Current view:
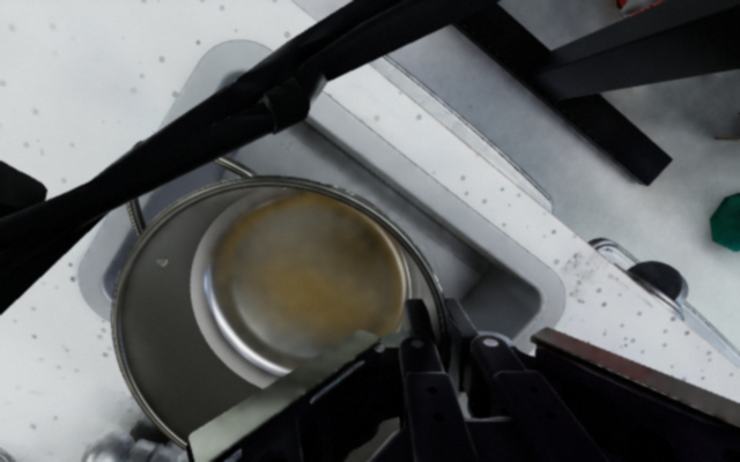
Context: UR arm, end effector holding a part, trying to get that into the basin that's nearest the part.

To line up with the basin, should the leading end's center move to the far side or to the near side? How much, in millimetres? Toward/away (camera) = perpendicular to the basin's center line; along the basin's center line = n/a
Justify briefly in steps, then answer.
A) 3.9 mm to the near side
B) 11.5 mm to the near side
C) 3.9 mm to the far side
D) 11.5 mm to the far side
Leading end at (310, 287), basin at (325, 295)
Gap along the axis ≈ 19.0 mm
Pushed straight in, it lands at (315, 274)
Its miss has a component of 17.8 px to the near side
Scale that way ≈ 1.55 px/mm
Offset = 17.8 / 1.55 = 11.5 mm
=> D
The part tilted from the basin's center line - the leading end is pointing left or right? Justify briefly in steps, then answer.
Leading end at (310, 287)
50 mm back along its center line: (285, 332)
If it were straight, that would be at (293, 335)
The difference has a component of 8.5 px left
At about 2.43 px/mm, that's 8.5 / 2.43 = 3.5 mm
Its back end leans asin(3.5 / 50) = 4° that way, so its leading end points right
=> right
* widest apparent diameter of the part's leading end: 190 px
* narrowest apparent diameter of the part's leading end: 175 px
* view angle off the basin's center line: 25 degrees
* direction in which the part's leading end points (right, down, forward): [0.05, -0.23, 0.97]
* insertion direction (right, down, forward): [-0.01, -0.26, 0.97]
